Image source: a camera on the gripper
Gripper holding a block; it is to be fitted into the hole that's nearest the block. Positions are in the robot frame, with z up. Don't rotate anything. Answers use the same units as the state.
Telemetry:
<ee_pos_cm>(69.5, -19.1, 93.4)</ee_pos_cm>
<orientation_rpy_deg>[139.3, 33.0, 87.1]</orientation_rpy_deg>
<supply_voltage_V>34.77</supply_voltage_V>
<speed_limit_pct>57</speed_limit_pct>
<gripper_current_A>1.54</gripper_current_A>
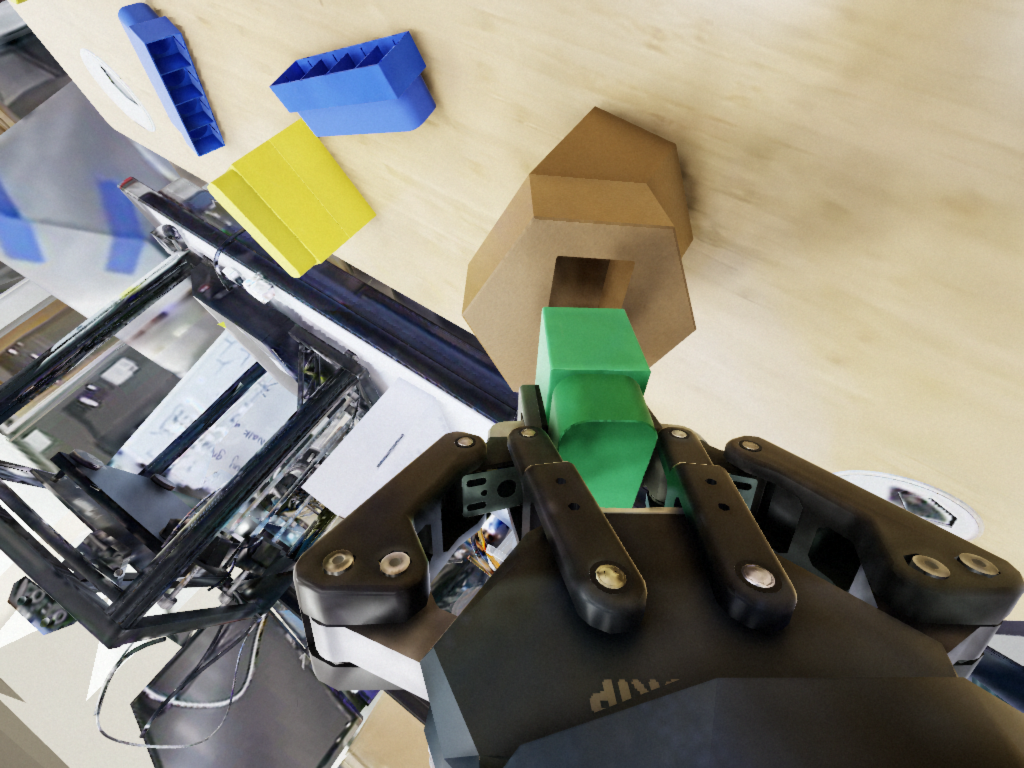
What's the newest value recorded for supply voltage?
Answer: 34.77 V
